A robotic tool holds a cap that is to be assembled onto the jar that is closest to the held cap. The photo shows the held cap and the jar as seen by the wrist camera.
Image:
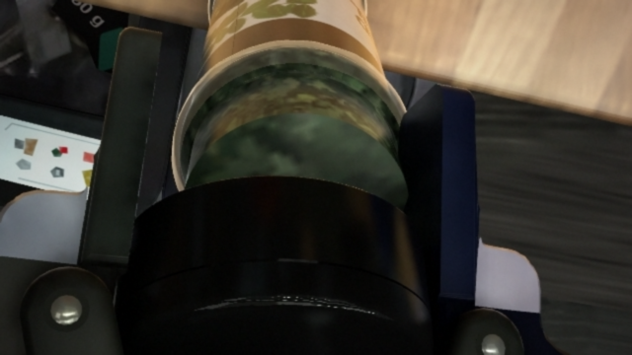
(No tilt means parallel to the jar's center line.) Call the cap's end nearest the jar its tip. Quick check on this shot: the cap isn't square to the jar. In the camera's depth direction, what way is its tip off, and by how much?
Toward the camera, 25°

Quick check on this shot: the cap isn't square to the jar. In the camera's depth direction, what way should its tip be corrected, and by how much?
Away from the camera, 25°

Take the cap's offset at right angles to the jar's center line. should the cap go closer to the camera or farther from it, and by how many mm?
closer to the camera, 1 mm

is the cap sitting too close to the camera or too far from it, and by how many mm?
too far from the camera, 1 mm

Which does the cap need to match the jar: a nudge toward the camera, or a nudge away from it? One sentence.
It needs a nudge toward the camera.

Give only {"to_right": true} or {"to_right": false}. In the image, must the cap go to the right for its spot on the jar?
{"to_right": true}
